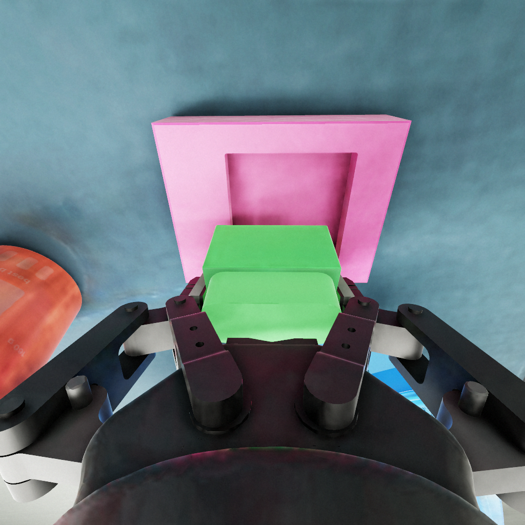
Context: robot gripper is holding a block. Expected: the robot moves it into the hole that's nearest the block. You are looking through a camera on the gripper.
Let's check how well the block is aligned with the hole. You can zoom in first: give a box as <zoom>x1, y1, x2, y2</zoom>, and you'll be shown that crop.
<zoom>110, 70, 430, 390</zoom>
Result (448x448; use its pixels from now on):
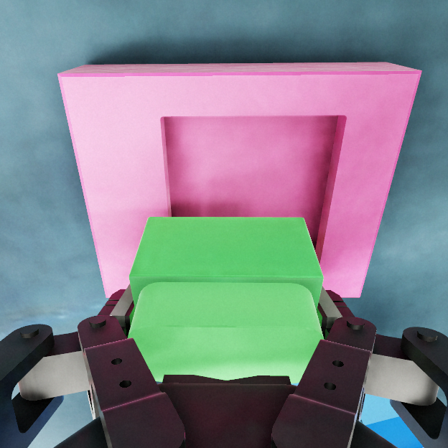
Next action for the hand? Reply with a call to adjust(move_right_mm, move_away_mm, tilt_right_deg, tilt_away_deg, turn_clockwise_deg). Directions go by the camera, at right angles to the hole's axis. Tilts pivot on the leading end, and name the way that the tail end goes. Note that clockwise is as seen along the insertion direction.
adjust(13.2, -31.7, 2, -4, 0)
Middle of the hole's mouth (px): (249, 202)
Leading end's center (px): (224, 277)
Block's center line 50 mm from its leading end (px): (224, 370)
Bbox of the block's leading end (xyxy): [147, 216, 304, 326]
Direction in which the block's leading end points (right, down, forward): [0.03, -0.61, 0.79]
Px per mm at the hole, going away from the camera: 2.2
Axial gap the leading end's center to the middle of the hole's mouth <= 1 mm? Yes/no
No
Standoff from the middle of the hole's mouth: 7.2 mm
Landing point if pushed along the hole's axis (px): (224, 268)
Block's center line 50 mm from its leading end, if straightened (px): (227, 364)
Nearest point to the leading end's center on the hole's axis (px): (250, 209)
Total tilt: 4.1 deg
